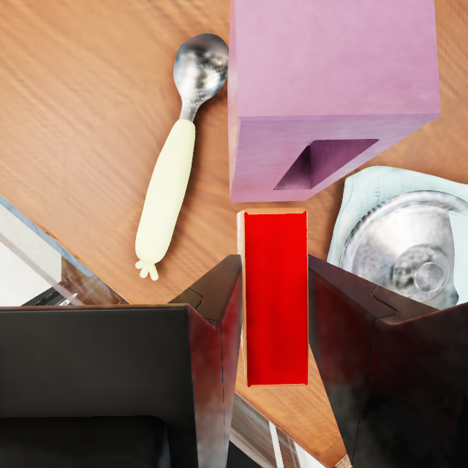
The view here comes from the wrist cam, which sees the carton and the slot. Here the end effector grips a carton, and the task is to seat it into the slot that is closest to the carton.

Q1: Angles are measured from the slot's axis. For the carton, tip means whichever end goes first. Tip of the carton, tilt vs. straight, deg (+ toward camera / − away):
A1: 6°
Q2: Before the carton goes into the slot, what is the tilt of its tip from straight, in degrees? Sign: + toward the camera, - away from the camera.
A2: +6°
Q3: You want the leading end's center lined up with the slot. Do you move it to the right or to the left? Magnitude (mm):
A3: right, 18.5 mm
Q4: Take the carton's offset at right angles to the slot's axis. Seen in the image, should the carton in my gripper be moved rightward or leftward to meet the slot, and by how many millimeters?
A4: Rightward, 18.5 mm
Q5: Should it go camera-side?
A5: No.
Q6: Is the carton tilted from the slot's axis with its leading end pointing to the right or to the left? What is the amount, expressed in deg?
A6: right, 1°
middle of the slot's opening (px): [311, 171]
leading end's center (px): [262, 210]
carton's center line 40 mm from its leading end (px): [263, 317]
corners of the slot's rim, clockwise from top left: [311, 140], [381, 138], [311, 189], [272, 190]
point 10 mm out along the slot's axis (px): [312, 198]
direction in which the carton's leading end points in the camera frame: [-0.02, -1.00, -0.05]
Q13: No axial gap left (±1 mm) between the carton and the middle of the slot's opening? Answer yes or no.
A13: no
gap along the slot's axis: 14.2 mm
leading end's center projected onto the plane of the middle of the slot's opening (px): [260, 172]
